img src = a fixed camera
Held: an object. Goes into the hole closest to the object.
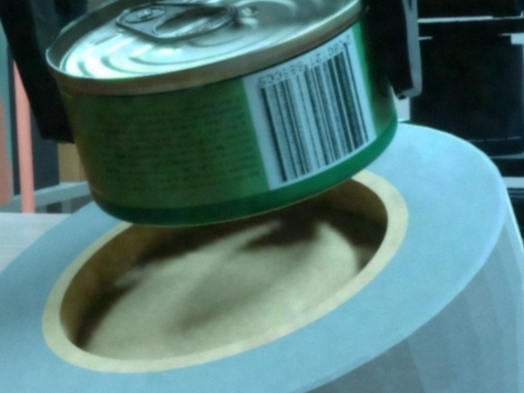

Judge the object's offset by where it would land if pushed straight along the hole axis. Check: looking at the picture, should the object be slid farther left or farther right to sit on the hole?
Farther left
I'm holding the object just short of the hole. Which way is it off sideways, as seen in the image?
Right.
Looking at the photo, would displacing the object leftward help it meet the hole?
Yes
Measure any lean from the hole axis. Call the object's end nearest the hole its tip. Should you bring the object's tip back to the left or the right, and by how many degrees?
The right, 5.1°
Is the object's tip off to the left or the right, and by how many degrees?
The left, 5.1°
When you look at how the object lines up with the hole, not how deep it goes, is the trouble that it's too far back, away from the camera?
Yes
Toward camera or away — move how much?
15.4 mm toward the camera.
